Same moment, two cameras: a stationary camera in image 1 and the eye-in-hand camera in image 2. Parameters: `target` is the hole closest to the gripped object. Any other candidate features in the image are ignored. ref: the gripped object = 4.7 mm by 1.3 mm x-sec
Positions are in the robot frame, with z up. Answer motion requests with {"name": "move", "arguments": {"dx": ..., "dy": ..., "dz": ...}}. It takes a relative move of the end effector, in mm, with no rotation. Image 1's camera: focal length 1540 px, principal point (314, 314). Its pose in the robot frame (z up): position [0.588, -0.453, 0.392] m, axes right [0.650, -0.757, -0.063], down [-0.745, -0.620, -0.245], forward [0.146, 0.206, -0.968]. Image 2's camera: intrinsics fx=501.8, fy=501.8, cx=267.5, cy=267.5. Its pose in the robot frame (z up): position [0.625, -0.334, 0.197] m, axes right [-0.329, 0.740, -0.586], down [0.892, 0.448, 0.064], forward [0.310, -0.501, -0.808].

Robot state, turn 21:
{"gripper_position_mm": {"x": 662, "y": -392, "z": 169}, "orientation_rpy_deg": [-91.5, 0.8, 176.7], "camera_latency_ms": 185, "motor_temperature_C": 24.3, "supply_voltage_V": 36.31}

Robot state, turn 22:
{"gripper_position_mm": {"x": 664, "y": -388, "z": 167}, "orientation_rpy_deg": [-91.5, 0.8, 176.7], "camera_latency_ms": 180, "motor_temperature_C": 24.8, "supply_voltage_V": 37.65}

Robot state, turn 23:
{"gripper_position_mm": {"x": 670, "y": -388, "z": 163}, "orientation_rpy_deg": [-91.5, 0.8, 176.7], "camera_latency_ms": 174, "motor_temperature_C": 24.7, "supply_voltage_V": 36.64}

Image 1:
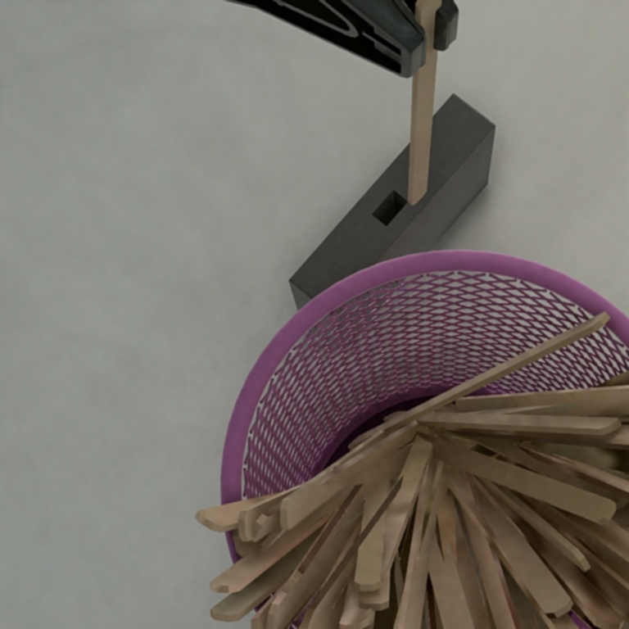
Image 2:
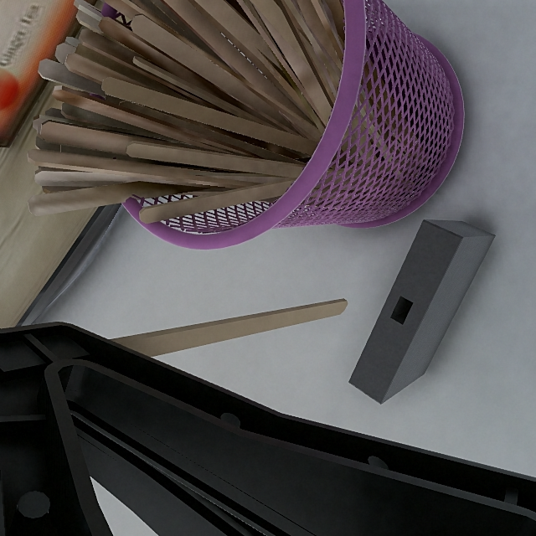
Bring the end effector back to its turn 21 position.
{"name": "move", "arguments": {"dx": -8, "dy": -4, "dz": 6}}

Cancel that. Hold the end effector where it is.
{"name": "move", "arguments": {"dx": 0, "dy": 0, "dz": 0}}

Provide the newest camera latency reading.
174 ms
